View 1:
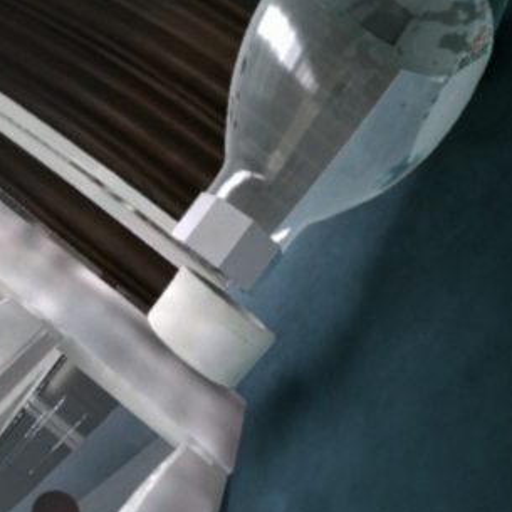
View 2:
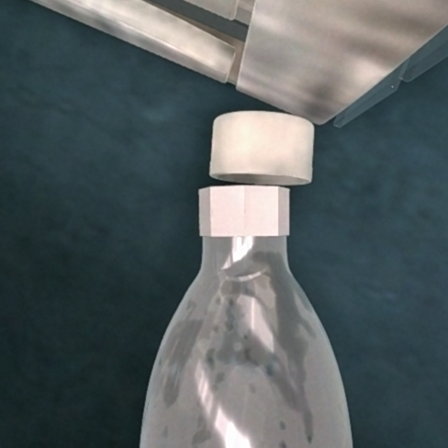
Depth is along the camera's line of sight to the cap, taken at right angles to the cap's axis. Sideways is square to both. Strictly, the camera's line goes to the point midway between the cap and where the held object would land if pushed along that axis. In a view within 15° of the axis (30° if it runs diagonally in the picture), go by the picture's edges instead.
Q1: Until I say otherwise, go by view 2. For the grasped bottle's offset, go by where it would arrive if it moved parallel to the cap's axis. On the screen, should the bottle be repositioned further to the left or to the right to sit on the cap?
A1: It should be repositioned further to the right.

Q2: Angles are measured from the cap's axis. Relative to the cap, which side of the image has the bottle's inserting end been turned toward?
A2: Left

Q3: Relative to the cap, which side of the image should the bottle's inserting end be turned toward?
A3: Right

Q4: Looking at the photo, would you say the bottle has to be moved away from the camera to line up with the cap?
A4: Yes

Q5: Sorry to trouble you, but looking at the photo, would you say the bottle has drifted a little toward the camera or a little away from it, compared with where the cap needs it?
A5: toward
